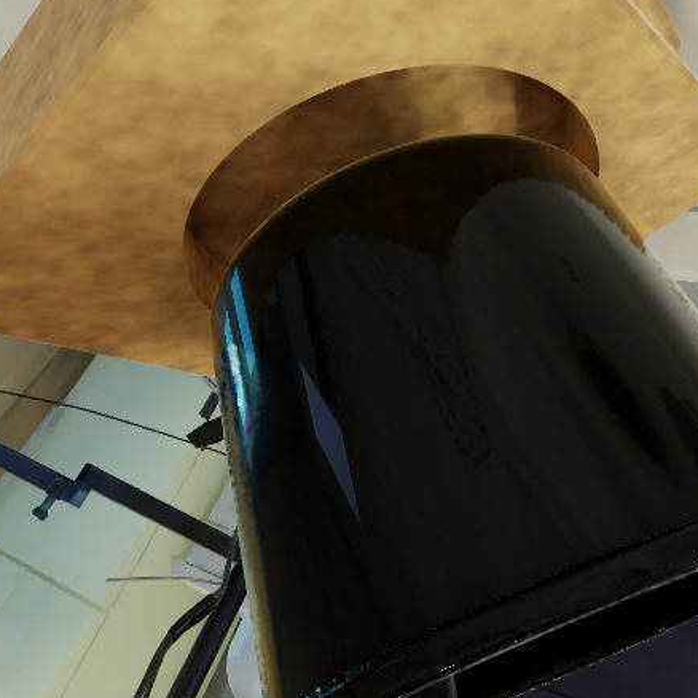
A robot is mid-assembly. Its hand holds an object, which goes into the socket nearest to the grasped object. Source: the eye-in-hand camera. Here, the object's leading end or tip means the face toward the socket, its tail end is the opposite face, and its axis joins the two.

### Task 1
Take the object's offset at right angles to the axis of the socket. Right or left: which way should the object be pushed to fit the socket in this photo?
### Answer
It should be pushed to the right.

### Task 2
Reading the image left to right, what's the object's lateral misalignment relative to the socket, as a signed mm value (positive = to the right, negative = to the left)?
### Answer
-0.6 mm
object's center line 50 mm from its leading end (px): [532, 565]
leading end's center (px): [408, 271]

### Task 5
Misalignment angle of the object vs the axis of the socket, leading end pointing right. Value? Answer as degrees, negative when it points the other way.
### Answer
-4

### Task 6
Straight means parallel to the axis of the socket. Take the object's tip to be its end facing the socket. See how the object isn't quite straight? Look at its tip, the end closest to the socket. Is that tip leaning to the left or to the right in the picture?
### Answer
Left
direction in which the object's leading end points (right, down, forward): [-0.31, -0.72, 0.62]
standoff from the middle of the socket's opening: 8.0 mm
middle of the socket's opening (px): [400, 235]
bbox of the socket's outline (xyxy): [183, 65, 599, 347]
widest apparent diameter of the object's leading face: 387 px
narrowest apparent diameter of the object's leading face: 212 px
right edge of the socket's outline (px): [599, 168]
